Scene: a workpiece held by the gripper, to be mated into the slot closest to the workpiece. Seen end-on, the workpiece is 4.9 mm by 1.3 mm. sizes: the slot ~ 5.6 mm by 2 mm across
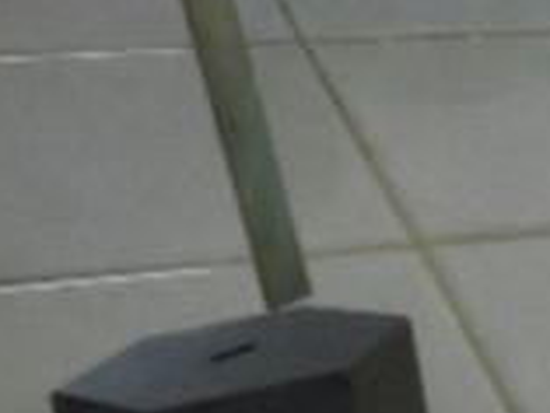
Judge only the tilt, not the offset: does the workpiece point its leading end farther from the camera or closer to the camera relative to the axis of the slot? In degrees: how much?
Farther, 4 degrees
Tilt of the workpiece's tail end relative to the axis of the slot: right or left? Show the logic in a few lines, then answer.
Leading end at (290, 302)
20 mm back along its center line: (234, 94)
If it were straight, that would be at (246, 90)
The difference has a component of 13.4 px left
At about 11.18 px/mm, that's 13.4 / 11.18 = 1.2 mm
Its tail end leans asin(1.2 / 20) = 3° that way, so its leading end points right
Answer: Left
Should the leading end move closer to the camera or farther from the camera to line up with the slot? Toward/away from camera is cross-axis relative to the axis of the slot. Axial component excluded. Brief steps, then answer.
Leading end at (290, 302), slot at (233, 352)
Gap along the axis ≈ 5.0 mm
Pushed straight in, it lands at (300, 352)
Its miss has a component of 13.1 px closer to the camera
Scale that way ≈ 2.4 px/mm
Offset = 13.1 / 2.4 = 5.5 mm
Answer: Farther
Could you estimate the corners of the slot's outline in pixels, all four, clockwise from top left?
(204, 360), (251, 343), (262, 345), (216, 362)
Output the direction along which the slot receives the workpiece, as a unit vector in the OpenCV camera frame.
[0.15, 0.94, 0.30]
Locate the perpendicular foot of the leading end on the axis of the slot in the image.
(223, 304)
